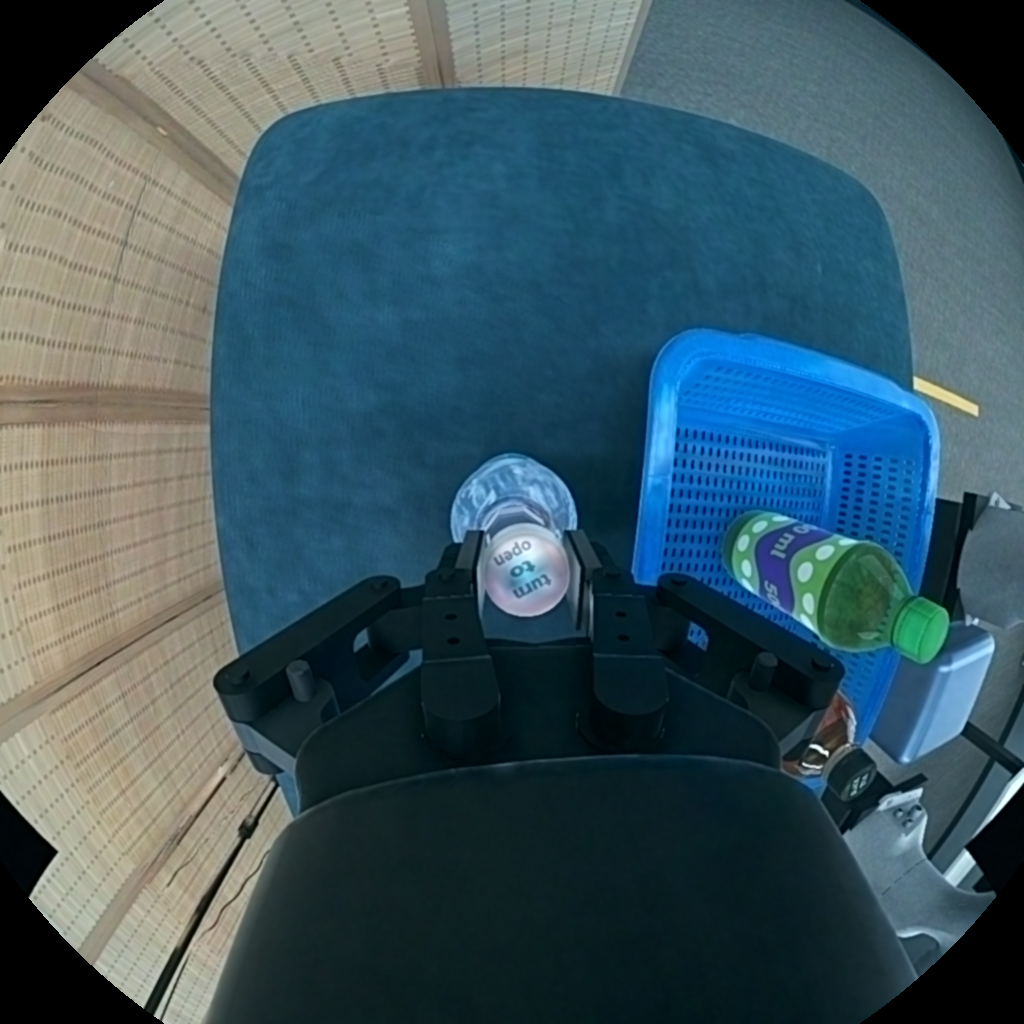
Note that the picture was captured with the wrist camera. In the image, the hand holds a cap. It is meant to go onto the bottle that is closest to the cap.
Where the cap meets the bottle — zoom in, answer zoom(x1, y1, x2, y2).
zoom(420, 450, 610, 640)
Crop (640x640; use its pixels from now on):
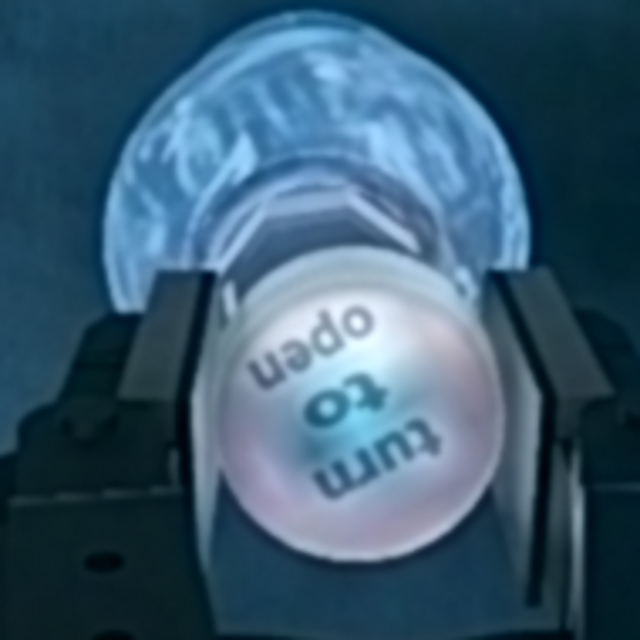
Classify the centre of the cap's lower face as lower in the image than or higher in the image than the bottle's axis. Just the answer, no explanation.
lower
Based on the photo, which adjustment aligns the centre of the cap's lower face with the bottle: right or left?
left
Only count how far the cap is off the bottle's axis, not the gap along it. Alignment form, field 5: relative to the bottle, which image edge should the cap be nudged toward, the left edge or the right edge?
Left edge
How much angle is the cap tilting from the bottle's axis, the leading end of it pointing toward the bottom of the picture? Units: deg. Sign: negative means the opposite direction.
2
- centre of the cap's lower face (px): (353, 385)
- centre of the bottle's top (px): (322, 315)
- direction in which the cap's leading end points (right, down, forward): [-0.01, -0.13, 0.99]
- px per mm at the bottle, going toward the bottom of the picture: 8.7
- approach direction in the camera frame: [-0.01, -0.16, 0.99]
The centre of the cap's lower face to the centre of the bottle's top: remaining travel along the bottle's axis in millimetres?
Unclear from nearly end-on: about 0 to 10 mm. A side view would help.
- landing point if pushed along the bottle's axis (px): (351, 372)
